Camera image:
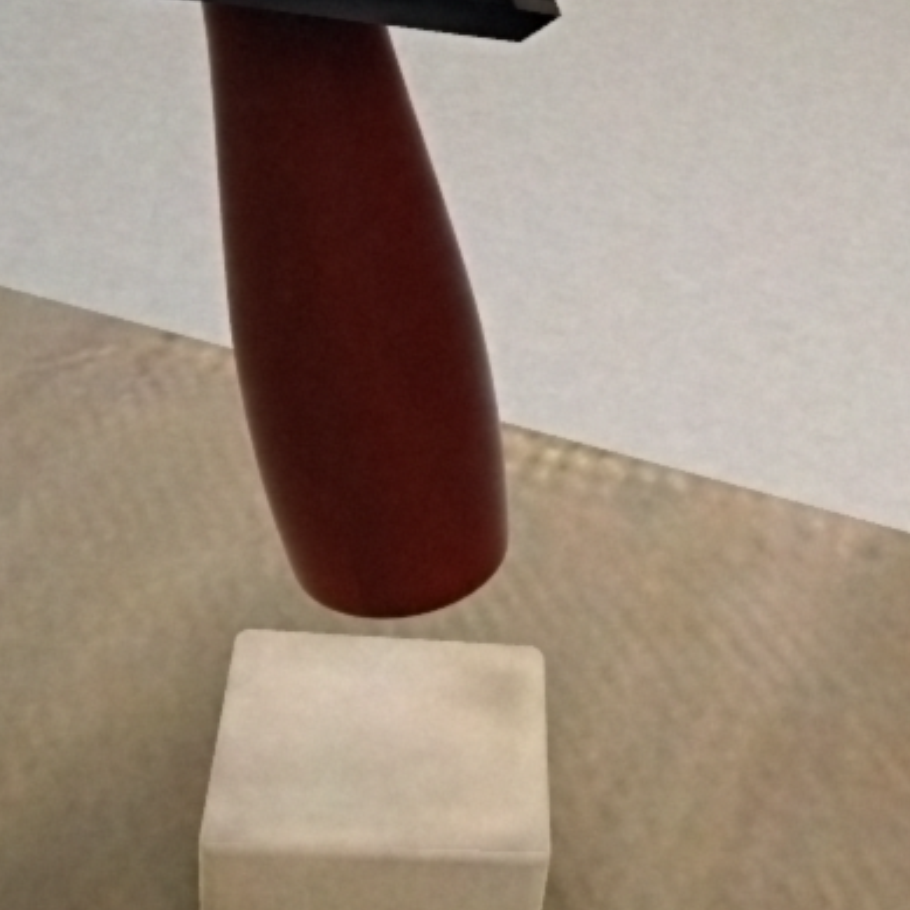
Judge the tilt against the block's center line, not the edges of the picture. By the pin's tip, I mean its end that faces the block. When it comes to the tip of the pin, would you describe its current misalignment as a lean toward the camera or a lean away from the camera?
Away
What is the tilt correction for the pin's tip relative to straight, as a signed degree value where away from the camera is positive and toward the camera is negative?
-1.8°
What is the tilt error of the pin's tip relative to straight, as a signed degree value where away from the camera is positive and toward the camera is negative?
+1.8°
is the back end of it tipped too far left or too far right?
left
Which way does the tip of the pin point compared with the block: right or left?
Right
